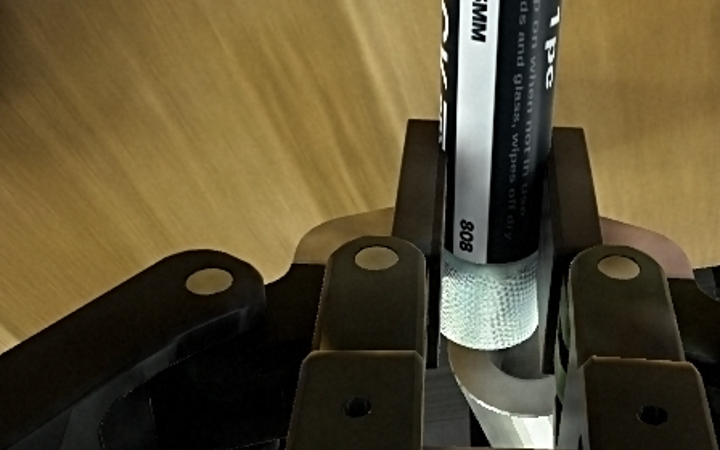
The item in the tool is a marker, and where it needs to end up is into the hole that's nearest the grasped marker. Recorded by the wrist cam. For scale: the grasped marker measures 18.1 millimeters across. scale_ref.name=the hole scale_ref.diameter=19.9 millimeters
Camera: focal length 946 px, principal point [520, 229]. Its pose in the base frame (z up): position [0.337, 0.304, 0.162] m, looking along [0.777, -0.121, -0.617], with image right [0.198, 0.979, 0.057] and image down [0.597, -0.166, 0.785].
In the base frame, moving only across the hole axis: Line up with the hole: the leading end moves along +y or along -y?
+y

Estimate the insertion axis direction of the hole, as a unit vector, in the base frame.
[1.00, 0.00, 0.00]

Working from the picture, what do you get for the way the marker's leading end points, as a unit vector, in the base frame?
[0.90, -0.26, 0.34]

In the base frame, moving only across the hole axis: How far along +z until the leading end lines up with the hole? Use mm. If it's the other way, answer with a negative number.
-3

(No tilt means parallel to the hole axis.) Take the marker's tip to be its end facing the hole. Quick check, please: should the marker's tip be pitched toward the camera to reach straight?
No

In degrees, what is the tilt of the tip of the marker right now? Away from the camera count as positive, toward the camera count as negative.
-16°

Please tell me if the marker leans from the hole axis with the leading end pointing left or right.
left

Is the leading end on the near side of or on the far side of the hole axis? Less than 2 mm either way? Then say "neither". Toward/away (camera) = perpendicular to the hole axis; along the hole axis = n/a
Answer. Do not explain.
neither

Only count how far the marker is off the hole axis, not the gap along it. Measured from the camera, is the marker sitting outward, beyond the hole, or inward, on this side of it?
Inward
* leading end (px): [486, 317]
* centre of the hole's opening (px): [536, 331]
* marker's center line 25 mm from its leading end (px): [492, 192]
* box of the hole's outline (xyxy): [483, 286, 589, 379]
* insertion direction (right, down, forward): [0.20, 0.60, 0.78]
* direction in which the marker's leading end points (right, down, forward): [-0.06, 0.85, 0.53]

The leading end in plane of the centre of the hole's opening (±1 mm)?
no
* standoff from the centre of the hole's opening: 12 mm
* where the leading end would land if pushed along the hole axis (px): [500, 350]
